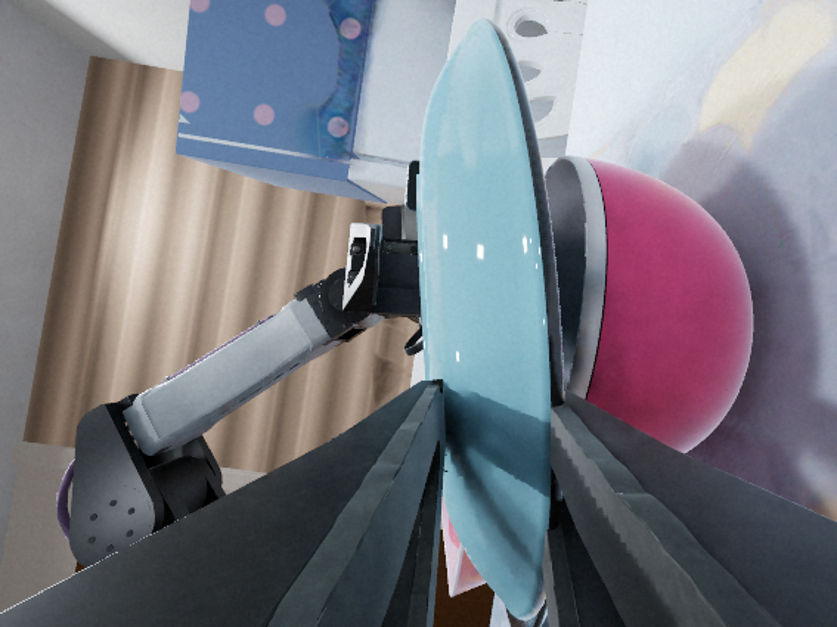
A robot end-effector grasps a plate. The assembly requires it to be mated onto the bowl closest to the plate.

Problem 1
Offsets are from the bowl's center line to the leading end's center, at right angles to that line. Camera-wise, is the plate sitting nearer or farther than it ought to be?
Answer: nearer

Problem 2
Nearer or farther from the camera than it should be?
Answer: nearer

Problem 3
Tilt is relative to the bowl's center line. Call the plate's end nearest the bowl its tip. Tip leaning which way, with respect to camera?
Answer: Away from the camera.

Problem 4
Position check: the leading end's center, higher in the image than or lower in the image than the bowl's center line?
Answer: Lower

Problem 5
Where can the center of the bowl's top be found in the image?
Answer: (530, 306)

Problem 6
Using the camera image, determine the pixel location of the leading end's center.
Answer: (478, 300)

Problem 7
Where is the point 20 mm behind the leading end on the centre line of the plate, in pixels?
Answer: (427, 304)

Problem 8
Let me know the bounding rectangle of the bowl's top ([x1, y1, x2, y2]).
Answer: [501, 155, 586, 471]

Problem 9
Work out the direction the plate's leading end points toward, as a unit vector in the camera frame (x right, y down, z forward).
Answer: [0.99, -0.05, 0.12]

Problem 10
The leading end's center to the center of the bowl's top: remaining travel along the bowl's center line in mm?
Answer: 22.3 mm

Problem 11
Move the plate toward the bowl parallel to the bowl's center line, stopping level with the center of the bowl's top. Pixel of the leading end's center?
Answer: (534, 309)

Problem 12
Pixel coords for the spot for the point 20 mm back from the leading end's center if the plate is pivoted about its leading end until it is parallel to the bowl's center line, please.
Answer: (428, 293)
